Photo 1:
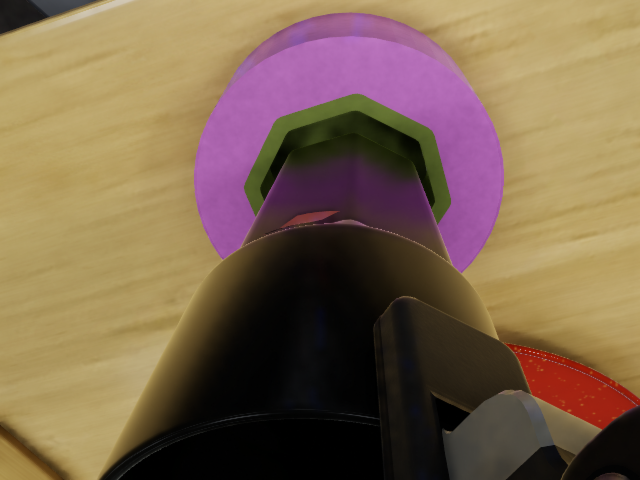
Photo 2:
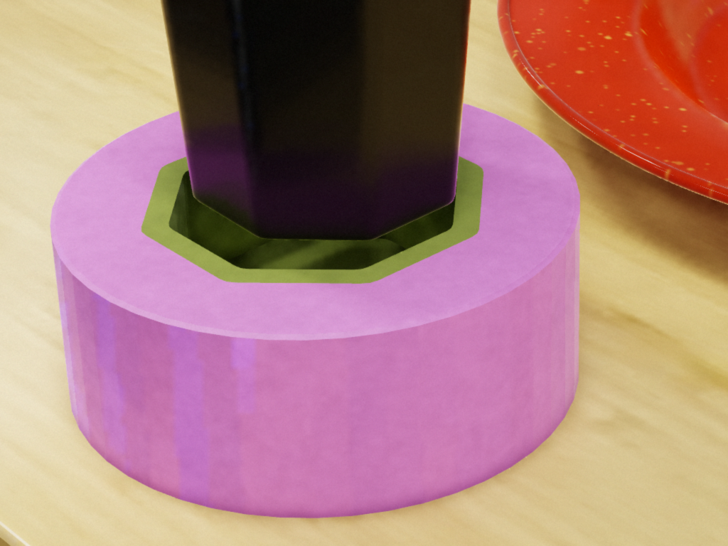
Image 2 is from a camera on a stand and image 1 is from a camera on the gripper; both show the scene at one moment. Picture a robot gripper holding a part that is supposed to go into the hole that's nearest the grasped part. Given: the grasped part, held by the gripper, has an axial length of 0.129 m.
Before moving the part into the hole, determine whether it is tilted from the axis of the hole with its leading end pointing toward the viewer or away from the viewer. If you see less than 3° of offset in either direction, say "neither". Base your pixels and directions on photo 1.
neither

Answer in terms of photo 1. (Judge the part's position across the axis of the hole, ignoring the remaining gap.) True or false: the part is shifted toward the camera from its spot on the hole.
False
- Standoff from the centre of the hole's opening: 4.6 mm
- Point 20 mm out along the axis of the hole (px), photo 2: (310, 107)
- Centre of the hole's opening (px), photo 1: (347, 195)

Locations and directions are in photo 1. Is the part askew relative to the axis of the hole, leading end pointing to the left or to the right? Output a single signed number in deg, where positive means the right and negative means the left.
+2
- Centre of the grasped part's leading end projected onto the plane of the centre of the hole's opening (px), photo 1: (346, 202)
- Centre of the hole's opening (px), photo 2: (315, 199)
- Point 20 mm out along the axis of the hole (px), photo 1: (348, 223)
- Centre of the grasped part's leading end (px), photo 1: (346, 209)
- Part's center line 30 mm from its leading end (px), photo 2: (322, 37)
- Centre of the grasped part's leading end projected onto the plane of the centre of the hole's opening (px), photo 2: (328, 197)
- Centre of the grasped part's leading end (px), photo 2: (327, 176)
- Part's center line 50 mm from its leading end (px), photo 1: (340, 295)
